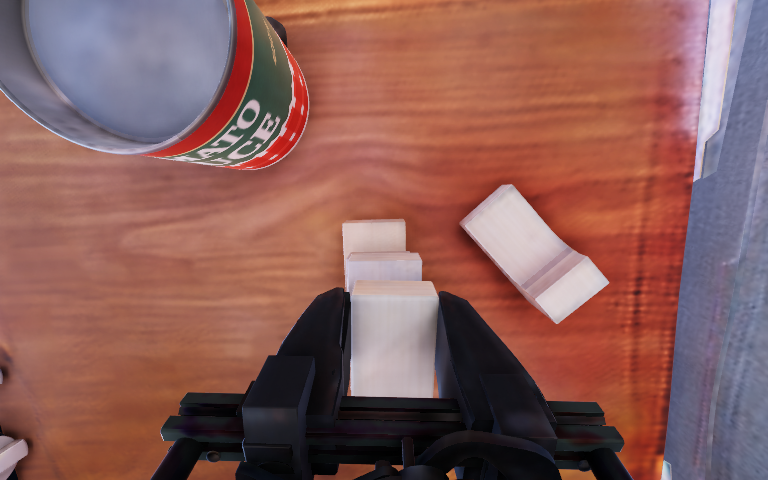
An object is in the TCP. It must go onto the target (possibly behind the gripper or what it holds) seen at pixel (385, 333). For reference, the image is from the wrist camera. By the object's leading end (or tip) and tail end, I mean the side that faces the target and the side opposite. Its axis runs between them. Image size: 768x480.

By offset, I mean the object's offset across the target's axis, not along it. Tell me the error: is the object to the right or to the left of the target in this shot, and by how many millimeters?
To the right, 2 millimeters
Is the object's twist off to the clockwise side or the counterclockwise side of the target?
clockwise
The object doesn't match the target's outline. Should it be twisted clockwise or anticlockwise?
anticlockwise
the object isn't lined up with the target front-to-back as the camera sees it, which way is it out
back, away from the camera
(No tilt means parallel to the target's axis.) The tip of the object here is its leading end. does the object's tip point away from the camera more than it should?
no
